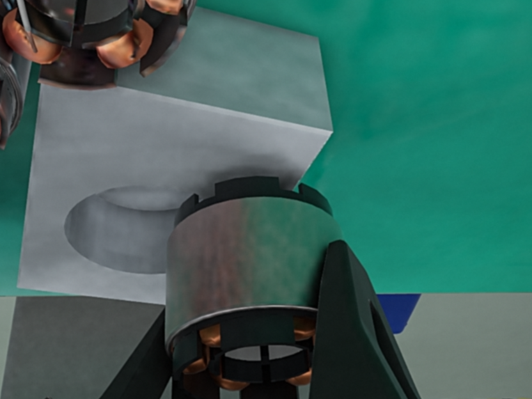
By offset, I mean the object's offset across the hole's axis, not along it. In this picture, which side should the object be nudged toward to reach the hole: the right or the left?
It should be nudged toward the left.

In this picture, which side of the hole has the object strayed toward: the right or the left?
It has strayed toward the right.

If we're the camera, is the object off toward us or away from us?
toward us

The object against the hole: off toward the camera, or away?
toward the camera

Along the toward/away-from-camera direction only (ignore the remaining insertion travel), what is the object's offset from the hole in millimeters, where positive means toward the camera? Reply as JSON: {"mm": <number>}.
{"mm": 19}
